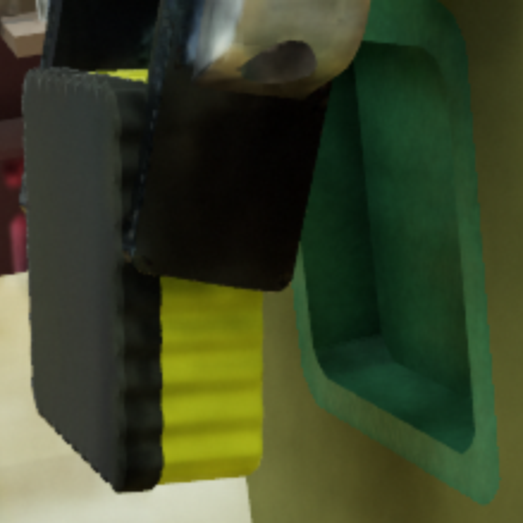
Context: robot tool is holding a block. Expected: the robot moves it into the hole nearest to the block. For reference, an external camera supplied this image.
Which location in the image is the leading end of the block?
(202, 260)
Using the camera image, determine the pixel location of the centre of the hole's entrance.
(370, 232)
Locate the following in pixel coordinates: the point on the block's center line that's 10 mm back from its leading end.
(132, 265)
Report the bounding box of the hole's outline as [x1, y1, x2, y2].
[277, 31, 478, 463]
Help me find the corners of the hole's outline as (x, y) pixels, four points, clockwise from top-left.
(277, 31), (443, 48), (478, 463), (315, 371)
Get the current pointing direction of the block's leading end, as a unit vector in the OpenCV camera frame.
[0.97, -0.09, 0.24]
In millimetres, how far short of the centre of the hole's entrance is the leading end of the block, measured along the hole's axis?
22 mm
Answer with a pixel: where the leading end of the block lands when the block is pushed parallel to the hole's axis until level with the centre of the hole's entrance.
(348, 229)
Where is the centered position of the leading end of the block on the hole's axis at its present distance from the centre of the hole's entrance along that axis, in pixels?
(220, 264)
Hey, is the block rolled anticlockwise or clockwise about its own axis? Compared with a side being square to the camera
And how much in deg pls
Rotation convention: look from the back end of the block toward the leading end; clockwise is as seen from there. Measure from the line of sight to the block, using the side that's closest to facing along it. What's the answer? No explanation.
clockwise, 9°
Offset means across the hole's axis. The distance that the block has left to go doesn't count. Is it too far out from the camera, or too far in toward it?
Too far out from the camera, 7 mm.
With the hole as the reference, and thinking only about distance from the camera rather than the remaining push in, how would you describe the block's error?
Further from the camera than the target
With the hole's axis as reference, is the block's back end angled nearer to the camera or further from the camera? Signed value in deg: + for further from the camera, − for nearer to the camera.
-1
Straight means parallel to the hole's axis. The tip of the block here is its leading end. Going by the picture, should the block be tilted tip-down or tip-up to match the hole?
tip-up
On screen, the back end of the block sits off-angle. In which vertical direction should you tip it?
Down
